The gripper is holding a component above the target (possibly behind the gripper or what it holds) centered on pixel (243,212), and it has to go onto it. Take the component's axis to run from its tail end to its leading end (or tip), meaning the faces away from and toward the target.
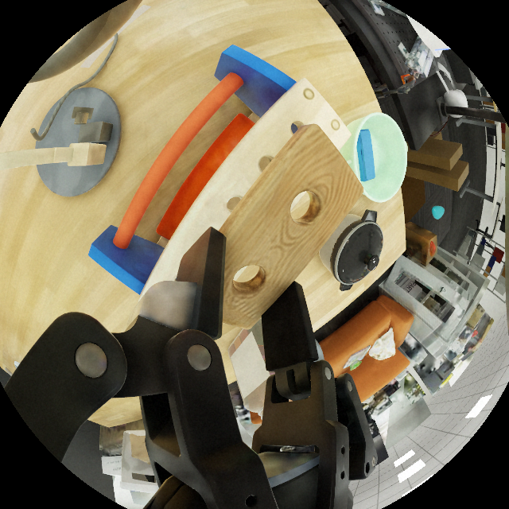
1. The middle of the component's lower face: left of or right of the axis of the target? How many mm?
7 mm left

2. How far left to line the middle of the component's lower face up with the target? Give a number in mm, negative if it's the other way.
-7

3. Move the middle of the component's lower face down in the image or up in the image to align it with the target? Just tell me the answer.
Down

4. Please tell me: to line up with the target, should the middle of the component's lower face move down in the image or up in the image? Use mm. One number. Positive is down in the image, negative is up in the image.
+10

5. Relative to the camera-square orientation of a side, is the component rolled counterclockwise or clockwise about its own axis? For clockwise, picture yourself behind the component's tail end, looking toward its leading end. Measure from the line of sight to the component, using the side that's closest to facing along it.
Counterclockwise

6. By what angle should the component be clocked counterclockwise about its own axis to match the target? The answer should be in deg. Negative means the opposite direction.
-1

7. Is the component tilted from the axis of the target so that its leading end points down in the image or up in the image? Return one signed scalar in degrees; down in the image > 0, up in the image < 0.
-1

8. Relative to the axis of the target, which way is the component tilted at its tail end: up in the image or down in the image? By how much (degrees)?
1 deg down

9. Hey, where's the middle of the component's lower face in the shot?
(270, 235)

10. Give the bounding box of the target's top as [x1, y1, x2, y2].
[136, 76, 352, 328]

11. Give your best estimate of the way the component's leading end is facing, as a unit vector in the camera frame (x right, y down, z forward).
[-0.31, -0.46, 0.83]

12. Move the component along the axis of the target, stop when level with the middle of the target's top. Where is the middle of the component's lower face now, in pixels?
(234, 200)
